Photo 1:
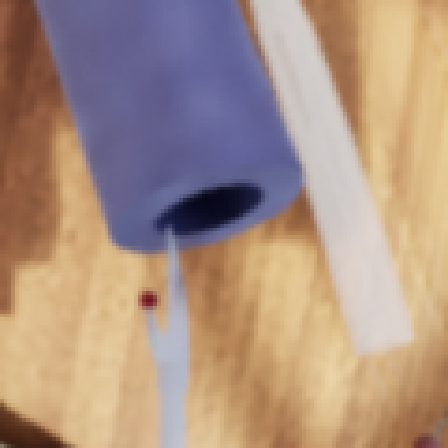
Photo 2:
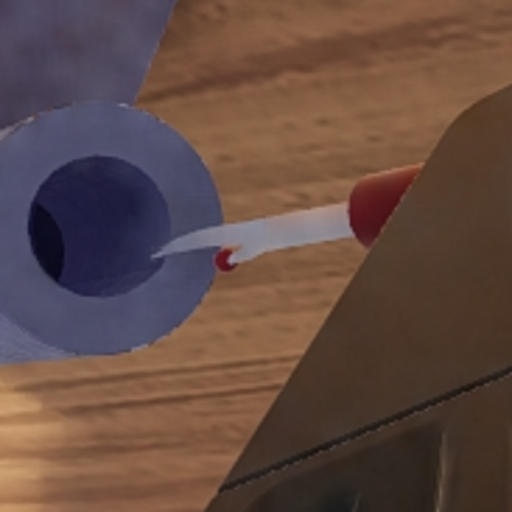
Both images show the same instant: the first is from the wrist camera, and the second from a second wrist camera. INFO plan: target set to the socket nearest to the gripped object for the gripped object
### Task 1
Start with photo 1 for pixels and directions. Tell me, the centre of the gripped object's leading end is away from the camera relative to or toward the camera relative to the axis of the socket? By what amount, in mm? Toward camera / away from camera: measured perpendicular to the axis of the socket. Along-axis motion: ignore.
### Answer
toward, 1.1 mm

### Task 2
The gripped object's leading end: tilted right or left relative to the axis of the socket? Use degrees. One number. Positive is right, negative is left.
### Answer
+16

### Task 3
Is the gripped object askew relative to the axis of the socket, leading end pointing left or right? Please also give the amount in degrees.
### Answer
right, 16 degrees

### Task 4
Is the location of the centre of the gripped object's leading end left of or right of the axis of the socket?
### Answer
left

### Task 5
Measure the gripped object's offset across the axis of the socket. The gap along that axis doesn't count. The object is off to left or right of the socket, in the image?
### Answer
Left

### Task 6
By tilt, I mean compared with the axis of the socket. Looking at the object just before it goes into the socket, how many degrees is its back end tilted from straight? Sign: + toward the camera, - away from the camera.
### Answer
-8°

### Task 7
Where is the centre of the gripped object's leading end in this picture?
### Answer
(170, 226)

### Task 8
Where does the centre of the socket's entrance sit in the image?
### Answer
(208, 210)

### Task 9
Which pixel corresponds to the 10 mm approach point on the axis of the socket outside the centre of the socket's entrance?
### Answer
(238, 300)

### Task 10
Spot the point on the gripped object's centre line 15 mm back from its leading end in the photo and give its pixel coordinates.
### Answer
(172, 375)

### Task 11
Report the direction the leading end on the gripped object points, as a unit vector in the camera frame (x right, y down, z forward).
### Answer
[-0.01, -1.00, 0.01]

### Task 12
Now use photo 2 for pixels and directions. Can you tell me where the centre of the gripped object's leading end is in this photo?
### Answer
(150, 253)

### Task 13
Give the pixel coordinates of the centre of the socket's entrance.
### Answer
(101, 227)

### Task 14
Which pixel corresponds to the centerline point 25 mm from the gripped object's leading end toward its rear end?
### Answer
(345, 218)

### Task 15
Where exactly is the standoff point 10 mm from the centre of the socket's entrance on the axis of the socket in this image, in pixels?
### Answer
(137, 217)

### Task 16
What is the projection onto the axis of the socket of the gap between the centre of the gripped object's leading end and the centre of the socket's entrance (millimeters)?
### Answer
0.7 mm

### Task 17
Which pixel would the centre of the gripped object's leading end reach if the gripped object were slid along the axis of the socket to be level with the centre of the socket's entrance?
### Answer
(147, 254)

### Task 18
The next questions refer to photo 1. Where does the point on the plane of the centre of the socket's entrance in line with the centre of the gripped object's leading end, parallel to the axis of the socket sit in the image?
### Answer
(167, 220)
